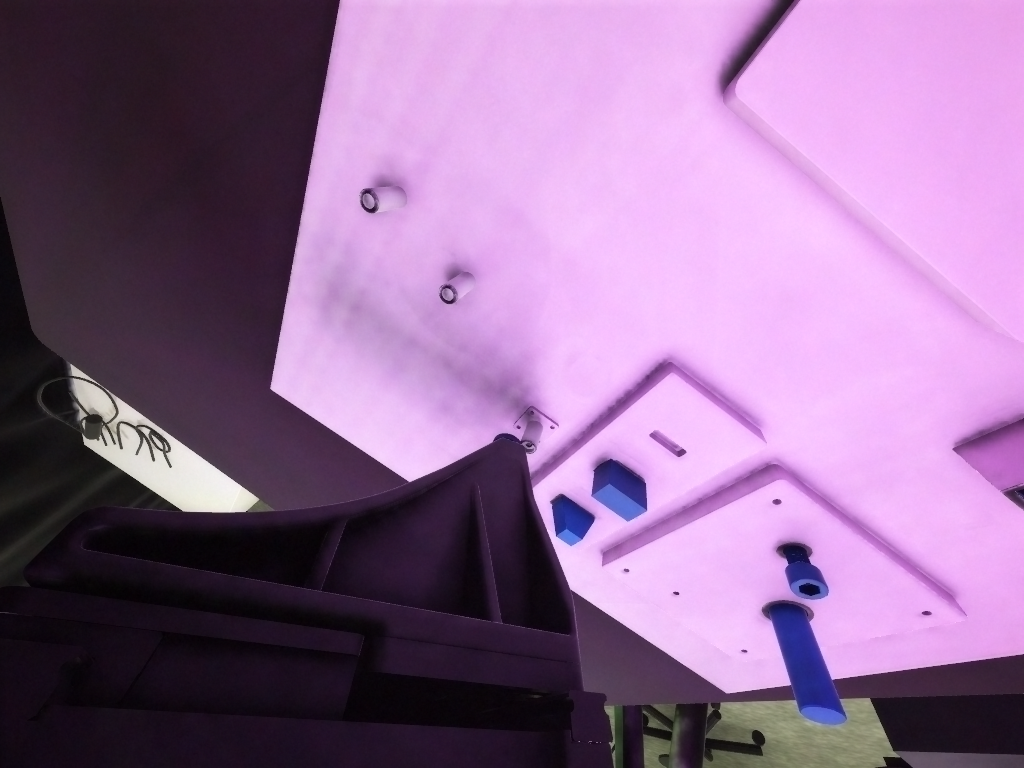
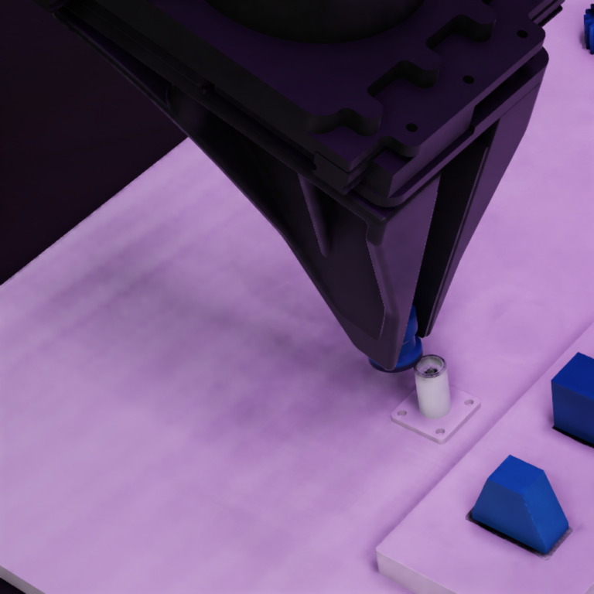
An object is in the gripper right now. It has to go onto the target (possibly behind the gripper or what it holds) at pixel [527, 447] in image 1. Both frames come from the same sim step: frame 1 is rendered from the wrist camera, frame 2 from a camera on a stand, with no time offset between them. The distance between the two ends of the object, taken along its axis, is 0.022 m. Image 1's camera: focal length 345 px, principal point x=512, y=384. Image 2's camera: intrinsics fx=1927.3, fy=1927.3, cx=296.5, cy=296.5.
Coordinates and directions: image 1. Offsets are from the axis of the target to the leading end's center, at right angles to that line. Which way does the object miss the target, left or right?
left
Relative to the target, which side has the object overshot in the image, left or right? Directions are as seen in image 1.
Left
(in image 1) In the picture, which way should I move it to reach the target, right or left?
right
